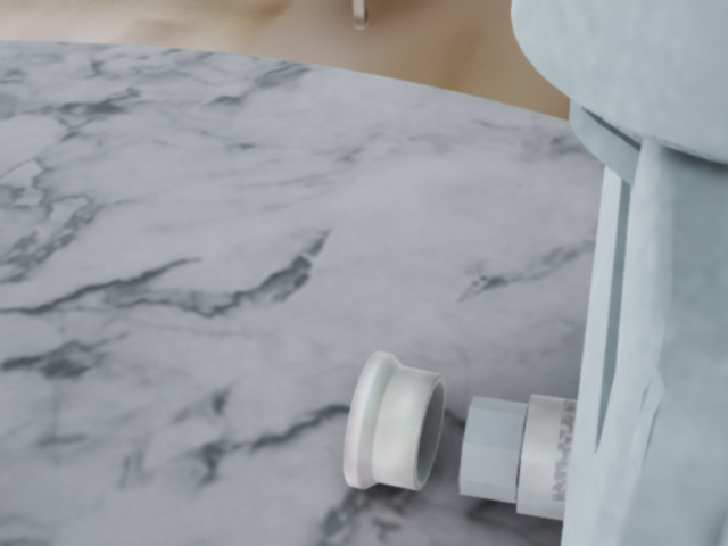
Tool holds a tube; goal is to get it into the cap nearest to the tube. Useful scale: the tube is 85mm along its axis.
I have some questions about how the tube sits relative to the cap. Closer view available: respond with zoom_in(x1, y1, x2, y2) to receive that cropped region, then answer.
zoom_in(360, 286, 620, 546)
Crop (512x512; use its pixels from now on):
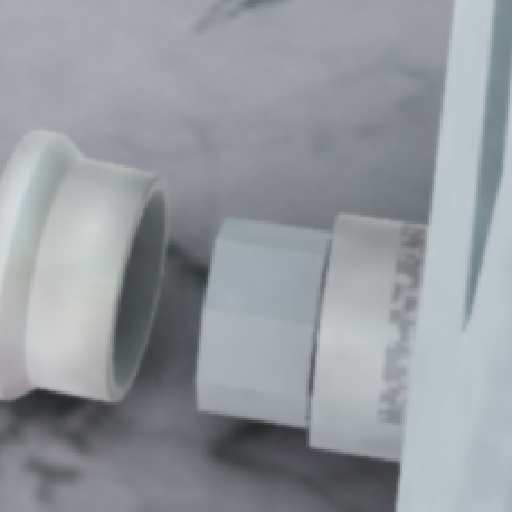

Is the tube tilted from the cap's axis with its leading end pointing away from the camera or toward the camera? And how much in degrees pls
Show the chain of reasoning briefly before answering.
If it were straight, the tube would be seen about 82° from end-on
It's seen about 85° from end-on
Its back end leans 85 - 82 = 3° away from the camera, so its leading end points toward the camera
Answer: toward, 3°

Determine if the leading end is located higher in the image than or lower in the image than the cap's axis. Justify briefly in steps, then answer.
Leading end at [211, 312], cap at [140, 288]
Gap along the axis ≈ 9.1 mm
Pushed straight in, it lands at [140, 297]
Its miss has a component of 8.6 px down in the image
Scale that way ≈ 8.08 px/mm
Offset = 8.6 / 8.08 = 1.1 mm
Answer: lower
